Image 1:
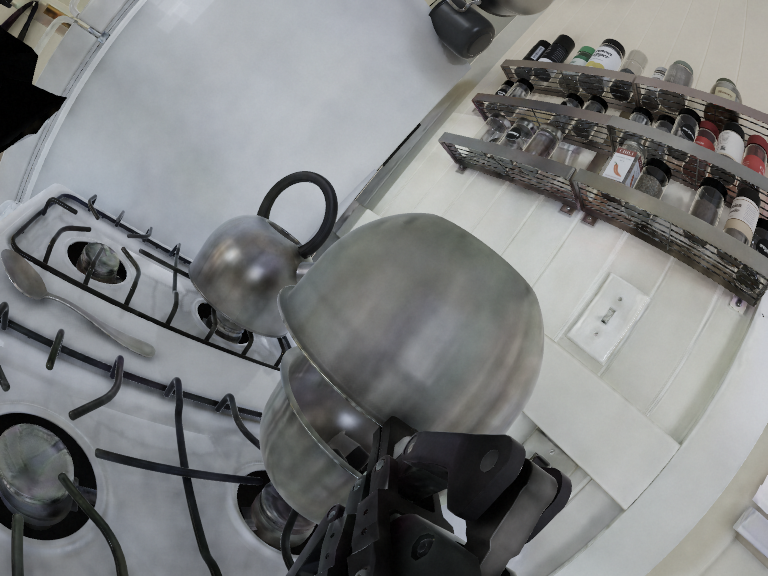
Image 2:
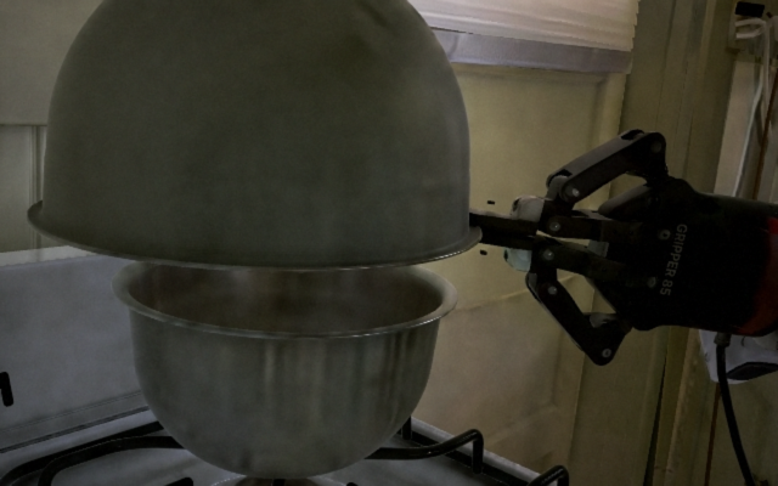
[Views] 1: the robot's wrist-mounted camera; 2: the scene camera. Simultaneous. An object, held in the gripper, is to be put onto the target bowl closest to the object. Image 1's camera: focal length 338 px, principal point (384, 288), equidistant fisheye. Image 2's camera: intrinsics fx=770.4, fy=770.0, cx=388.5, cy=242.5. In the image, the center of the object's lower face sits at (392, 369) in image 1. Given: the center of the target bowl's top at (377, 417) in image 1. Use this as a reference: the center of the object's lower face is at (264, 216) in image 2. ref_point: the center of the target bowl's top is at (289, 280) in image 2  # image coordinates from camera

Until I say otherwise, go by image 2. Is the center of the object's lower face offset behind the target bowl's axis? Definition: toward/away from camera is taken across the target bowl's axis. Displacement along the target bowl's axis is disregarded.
no

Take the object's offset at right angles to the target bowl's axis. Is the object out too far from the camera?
No

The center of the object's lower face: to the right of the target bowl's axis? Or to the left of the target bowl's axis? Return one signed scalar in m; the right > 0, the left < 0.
-0.0140

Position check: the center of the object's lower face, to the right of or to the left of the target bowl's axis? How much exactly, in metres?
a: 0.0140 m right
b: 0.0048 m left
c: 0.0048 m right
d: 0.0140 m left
d

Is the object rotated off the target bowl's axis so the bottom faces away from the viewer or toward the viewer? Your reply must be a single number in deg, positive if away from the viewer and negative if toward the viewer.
0.5

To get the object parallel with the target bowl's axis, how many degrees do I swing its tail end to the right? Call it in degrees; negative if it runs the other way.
0.1

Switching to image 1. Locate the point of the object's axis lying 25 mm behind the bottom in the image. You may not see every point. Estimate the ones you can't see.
(411, 346)

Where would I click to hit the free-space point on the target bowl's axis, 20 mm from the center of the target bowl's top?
(393, 400)

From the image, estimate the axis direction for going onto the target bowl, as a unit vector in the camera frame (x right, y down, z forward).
[-0.62, 0.78, 0.08]

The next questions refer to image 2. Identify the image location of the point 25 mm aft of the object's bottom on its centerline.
(266, 166)

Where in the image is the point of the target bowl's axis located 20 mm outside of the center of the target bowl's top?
(291, 242)

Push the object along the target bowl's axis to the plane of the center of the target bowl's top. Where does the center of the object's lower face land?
(262, 285)

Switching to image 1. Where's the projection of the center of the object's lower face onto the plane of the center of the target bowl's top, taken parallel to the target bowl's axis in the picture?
(365, 401)
